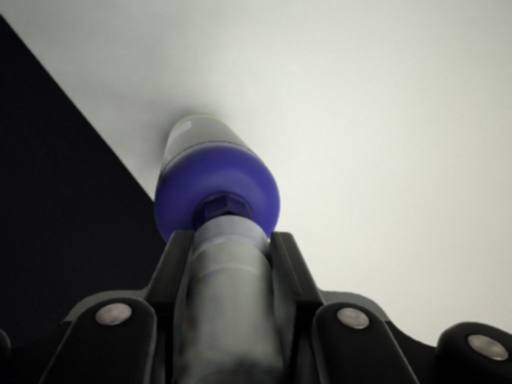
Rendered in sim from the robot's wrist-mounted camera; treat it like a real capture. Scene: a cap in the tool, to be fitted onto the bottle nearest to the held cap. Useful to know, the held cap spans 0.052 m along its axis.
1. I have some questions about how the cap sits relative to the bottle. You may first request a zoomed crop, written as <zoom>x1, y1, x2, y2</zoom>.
<zoom>100, 104, 380, 384</zoom>
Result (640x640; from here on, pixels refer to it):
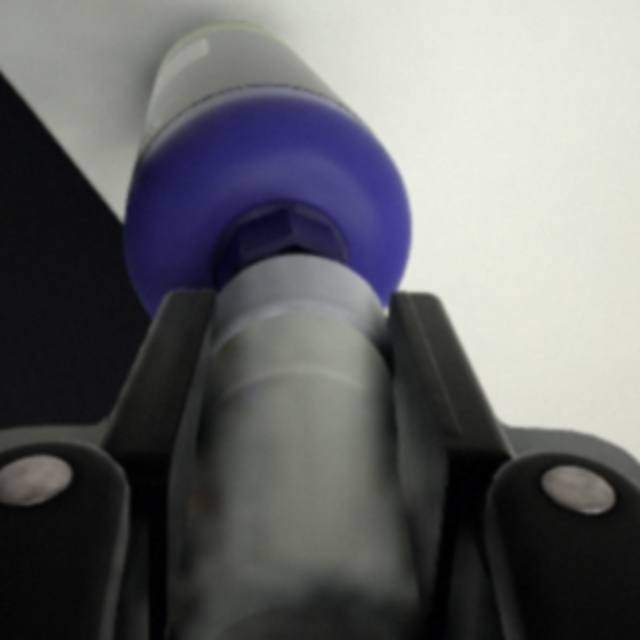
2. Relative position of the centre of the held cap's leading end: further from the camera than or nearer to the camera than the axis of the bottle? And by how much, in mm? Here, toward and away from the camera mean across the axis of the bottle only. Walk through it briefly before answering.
Leading end at (297, 337), bottle at (290, 298)
Gap along the axis ≈ 4.5 mm
Pushed straight on, it lands at (293, 321)
Its miss has a component of 23.0 px further from the camera
Scale that way ≈ 6.21 px/mm
Offset = 23.0 / 6.21 = 3.7 mm
Final answer: further, 3.7 mm
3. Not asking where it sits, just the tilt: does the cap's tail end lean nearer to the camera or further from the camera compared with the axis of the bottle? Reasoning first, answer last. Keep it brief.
Leading end at (297, 337)
30 mm back along its center line: (297, 484)
If it were straight, that would be at (338, 485)
The difference has a component of 12.1 px nearer to the camera
At about 8.02 px/mm, that's 12.1 / 8.02 = 1.5 mm
Its tail end leans asin(1.5 / 30) = 3° that way, so its leading end points further from the camera
Final answer: nearer
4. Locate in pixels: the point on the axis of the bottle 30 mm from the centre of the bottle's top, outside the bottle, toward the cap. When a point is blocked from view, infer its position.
(327, 427)
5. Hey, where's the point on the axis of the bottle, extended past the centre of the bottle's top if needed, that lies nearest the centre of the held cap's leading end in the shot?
(294, 313)
